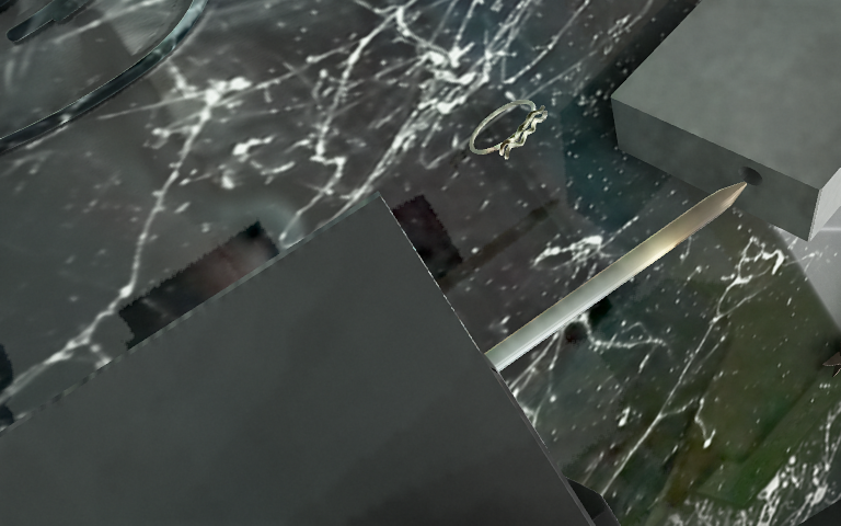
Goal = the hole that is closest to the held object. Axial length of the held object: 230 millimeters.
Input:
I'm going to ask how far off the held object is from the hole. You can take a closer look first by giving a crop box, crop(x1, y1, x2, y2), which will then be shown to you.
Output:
crop(620, 100, 790, 270)
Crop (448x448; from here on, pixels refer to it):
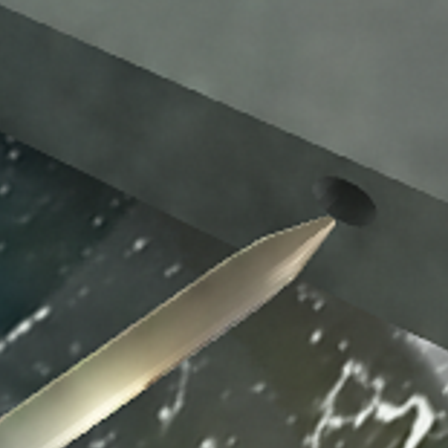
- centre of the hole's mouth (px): [344, 201]
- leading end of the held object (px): [331, 220]
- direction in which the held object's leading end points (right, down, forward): [0.82, -0.55, 0.14]
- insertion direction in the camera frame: [0.69, -0.71, 0.16]
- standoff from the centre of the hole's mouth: 5 mm
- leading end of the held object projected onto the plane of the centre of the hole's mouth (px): [367, 179]
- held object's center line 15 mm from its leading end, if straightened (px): [225, 340]

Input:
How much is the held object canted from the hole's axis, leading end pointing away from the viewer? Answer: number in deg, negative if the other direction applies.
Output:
2

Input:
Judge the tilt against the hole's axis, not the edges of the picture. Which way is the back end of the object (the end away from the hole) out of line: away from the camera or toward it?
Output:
Toward it

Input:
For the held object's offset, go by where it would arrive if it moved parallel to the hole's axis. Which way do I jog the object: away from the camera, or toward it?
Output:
away

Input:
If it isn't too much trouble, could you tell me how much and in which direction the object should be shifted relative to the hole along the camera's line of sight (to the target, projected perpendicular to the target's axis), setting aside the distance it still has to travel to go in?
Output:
5 mm away from the camera

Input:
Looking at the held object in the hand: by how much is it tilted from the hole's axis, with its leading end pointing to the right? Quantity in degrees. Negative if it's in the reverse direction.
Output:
12

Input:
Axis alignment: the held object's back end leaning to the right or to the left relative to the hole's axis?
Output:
left
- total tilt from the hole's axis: 12°
